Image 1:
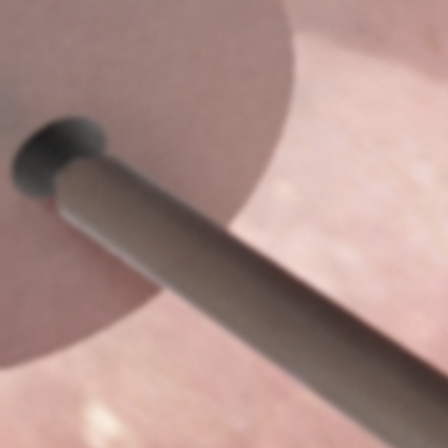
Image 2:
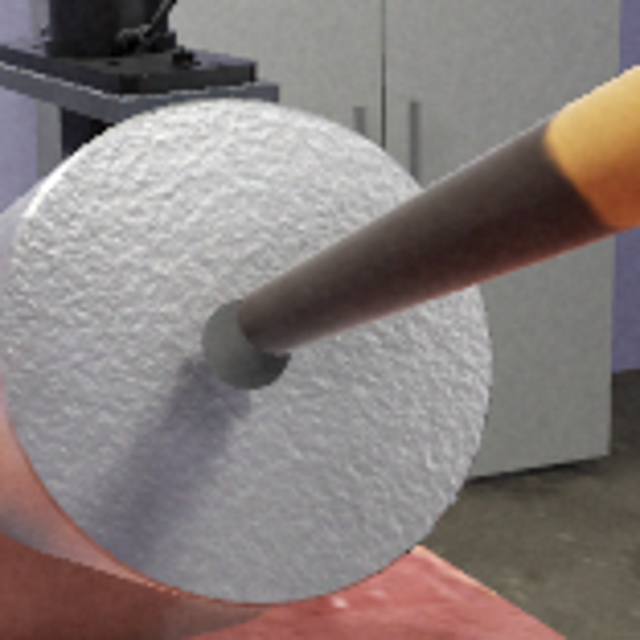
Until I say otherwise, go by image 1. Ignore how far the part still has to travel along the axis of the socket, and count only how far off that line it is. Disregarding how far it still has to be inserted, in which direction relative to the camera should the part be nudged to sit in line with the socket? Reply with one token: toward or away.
away
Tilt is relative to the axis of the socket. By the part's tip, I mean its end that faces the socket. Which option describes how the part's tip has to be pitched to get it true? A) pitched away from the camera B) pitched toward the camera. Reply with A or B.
B
